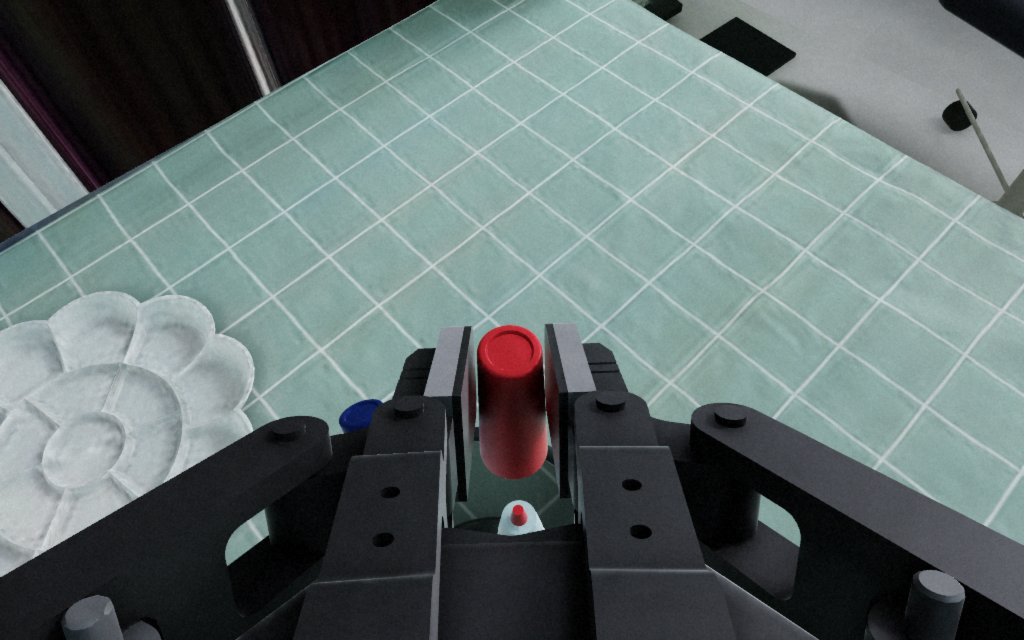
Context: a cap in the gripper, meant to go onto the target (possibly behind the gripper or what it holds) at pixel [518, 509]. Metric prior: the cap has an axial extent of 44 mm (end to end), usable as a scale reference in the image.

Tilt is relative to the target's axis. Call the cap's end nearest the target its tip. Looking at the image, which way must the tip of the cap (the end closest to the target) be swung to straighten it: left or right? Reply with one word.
right
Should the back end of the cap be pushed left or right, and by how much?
Left, 2°
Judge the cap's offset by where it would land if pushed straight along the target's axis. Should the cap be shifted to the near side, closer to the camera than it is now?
Yes
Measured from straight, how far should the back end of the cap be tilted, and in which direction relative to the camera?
4°, toward the camera
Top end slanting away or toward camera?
away
